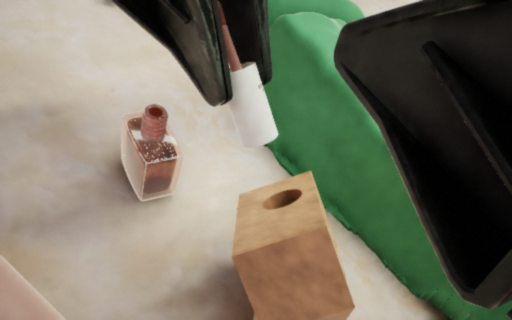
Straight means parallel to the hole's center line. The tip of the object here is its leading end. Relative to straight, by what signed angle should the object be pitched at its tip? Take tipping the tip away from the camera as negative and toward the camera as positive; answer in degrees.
+2.7°
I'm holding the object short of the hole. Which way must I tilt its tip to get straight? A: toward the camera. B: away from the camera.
A
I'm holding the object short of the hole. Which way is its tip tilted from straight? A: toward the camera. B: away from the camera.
B
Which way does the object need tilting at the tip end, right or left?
Right
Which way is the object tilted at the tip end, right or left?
Left
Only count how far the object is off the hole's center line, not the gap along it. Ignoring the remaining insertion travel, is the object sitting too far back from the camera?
Yes.
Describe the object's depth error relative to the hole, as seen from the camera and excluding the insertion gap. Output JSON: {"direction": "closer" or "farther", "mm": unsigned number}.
{"direction": "farther", "mm": 5}
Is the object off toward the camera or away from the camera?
away from the camera
